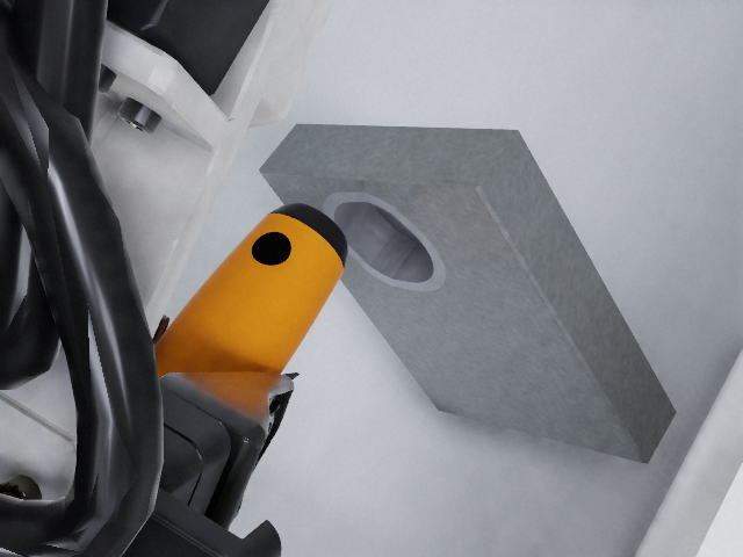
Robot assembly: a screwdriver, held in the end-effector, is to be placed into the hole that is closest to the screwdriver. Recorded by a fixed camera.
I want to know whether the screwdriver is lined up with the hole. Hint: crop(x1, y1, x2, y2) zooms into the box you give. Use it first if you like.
crop(180, 30, 540, 390)
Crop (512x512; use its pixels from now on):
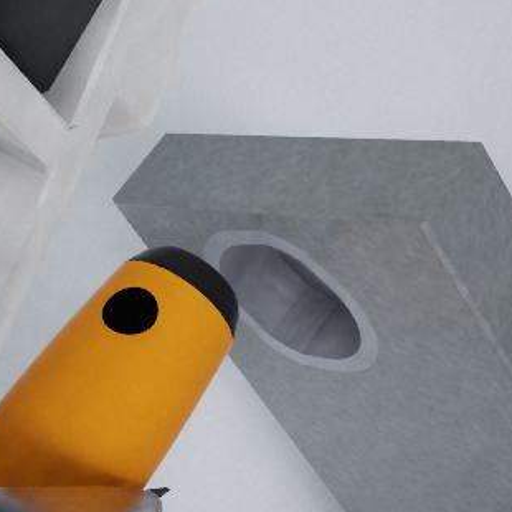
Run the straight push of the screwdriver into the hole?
No. Move the screwdriver 14.9 mm to the right and 8.4 mm away from the viewer. Then push it straight in.
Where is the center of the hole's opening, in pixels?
(289, 303)
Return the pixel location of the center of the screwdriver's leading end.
(195, 279)
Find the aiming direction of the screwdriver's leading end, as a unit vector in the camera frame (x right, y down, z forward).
[0.52, -0.75, 0.41]
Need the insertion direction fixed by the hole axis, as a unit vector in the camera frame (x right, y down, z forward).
[0.54, -0.74, 0.41]
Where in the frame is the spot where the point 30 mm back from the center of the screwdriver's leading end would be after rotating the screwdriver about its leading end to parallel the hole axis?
(89, 417)
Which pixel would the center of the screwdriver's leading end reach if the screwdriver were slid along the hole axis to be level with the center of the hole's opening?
(231, 232)
